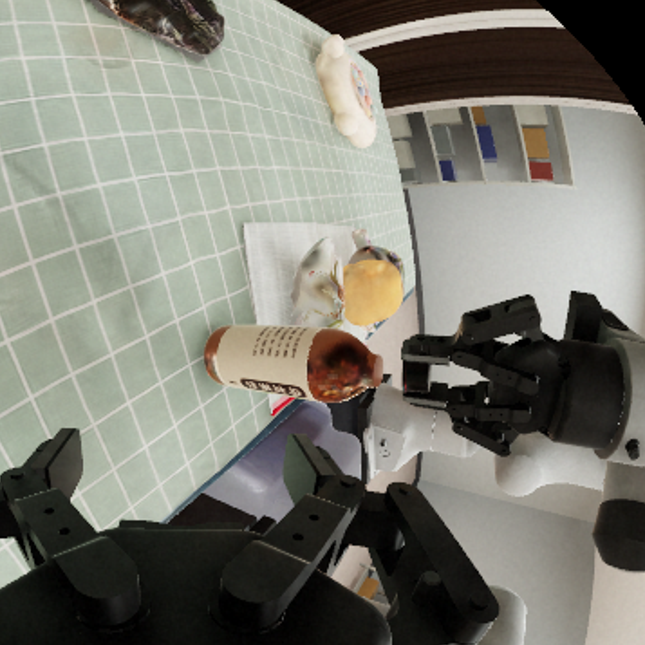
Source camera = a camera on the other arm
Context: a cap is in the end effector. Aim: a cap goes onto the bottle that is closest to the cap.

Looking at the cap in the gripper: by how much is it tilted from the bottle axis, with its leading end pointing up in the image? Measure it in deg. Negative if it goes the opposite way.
-3

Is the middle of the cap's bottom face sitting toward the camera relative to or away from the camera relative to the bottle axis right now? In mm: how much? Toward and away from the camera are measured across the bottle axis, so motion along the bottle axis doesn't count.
Can't tell exactly from this view: probably between 9 mm toward and 11 mm away. I'd look again from closer, or from another side.

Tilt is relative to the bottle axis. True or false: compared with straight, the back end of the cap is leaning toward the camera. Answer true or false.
false

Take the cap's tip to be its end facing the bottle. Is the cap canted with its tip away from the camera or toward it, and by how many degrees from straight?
Tip toward the camera, 7°

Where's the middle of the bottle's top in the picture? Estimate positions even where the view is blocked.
[378, 371]

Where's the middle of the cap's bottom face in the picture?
[404, 371]

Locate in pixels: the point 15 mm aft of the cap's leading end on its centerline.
[423, 372]

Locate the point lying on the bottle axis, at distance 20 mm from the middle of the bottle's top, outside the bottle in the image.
[401, 374]

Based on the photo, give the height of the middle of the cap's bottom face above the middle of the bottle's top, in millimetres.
22

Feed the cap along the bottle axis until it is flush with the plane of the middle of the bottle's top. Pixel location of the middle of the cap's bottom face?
[379, 367]
